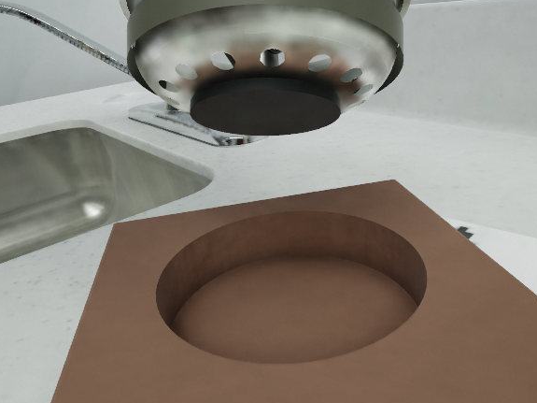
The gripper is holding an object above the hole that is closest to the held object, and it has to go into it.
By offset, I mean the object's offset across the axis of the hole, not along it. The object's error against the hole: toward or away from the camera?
Away
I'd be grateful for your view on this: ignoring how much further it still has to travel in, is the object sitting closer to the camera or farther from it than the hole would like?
farther
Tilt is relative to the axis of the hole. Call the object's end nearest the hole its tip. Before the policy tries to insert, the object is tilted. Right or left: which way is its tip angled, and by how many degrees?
Left, 5 degrees
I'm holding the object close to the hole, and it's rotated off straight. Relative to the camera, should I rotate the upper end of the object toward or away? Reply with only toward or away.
toward
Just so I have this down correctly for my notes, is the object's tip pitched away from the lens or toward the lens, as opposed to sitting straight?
Toward
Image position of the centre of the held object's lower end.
(265, 116)
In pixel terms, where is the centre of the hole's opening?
(288, 267)
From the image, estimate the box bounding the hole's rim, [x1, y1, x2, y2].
[155, 211, 427, 363]
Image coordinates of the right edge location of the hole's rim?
(419, 254)
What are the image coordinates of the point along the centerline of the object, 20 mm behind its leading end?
(265, 49)
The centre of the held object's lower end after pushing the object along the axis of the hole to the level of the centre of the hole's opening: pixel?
(279, 252)
